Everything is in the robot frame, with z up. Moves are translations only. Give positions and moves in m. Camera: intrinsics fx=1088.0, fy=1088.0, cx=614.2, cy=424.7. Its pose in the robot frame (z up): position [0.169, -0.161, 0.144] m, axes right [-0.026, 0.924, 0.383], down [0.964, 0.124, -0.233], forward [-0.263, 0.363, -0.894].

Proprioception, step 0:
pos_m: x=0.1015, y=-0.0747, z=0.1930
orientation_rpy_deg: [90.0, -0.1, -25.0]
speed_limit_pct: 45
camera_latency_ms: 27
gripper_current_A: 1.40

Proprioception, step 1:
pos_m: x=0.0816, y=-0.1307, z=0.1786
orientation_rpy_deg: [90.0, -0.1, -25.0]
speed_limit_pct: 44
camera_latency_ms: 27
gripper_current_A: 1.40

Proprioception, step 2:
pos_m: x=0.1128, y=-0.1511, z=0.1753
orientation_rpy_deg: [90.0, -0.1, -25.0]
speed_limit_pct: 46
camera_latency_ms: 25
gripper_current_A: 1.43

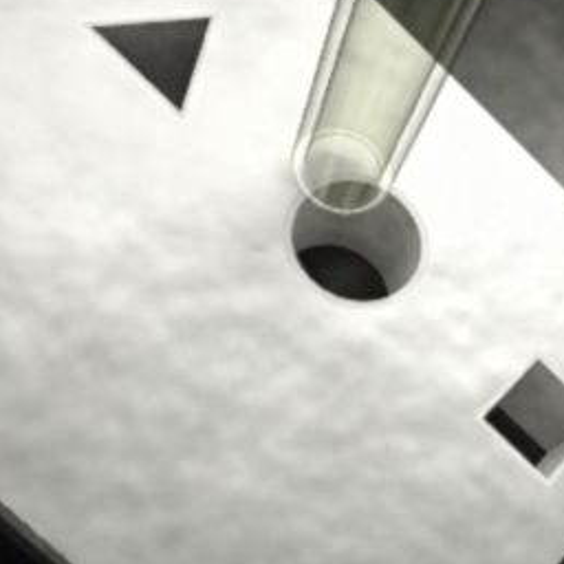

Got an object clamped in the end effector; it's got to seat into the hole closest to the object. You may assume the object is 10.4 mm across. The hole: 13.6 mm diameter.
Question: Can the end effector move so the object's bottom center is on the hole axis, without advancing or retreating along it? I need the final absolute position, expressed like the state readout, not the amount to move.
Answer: x=0.1189, y=-0.1484, z=0.1753

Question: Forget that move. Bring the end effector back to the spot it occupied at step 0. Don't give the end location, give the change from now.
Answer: x=-0.0113, y=0.0764, z=0.0177

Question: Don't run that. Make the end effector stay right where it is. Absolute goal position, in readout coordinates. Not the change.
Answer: x=0.1128, y=-0.1511, z=0.1753
